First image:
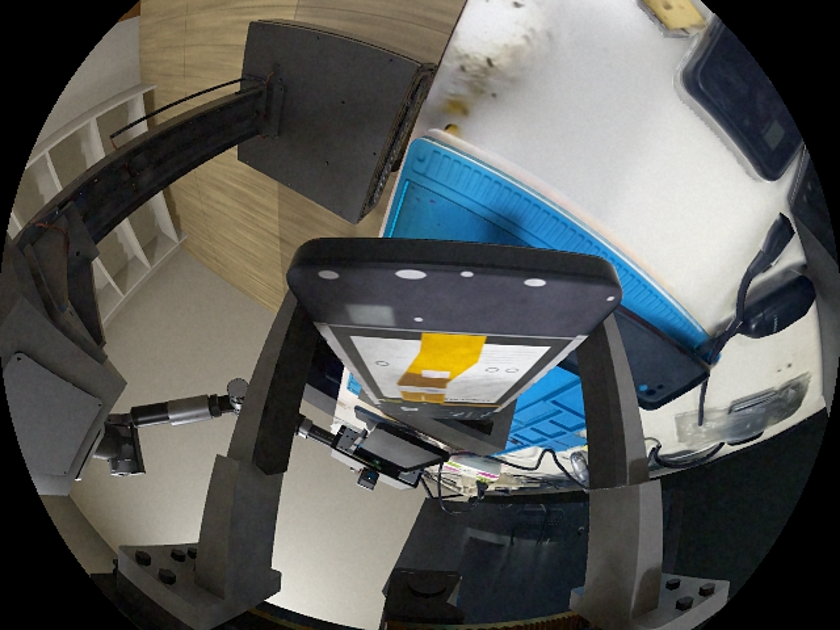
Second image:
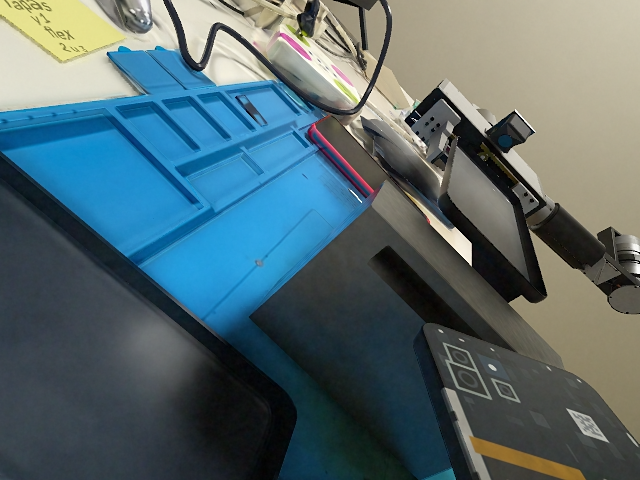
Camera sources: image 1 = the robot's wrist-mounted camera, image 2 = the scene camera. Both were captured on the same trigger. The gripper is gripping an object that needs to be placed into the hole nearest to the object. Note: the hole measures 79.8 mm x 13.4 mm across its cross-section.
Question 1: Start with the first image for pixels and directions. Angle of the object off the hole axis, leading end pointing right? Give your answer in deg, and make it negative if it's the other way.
17
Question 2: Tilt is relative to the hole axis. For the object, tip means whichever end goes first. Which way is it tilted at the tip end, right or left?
right
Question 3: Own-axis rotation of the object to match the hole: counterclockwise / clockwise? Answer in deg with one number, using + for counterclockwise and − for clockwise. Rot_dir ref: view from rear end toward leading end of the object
-19
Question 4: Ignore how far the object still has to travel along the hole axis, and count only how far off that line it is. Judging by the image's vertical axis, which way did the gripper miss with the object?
Down
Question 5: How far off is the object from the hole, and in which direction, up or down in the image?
9.0 mm down
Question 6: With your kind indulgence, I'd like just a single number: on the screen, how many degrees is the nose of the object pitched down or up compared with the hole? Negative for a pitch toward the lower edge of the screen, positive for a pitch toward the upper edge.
+5°
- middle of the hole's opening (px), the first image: [450, 409]
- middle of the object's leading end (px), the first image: [435, 413]
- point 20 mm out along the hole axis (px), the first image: [460, 402]
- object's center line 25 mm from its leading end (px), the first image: [437, 406]
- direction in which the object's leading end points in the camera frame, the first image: [0.02, 0.49, 0.87]
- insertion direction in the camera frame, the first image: [-0.28, 0.53, 0.80]
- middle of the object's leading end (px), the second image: [499, 355]
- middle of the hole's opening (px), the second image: [441, 318]
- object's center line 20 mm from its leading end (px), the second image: [523, 396]
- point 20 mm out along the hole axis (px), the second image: [439, 347]
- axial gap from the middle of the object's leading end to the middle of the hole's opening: 20.6 mm
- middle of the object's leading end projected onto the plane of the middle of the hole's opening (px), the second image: [495, 323]
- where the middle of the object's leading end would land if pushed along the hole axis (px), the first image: [426, 419]
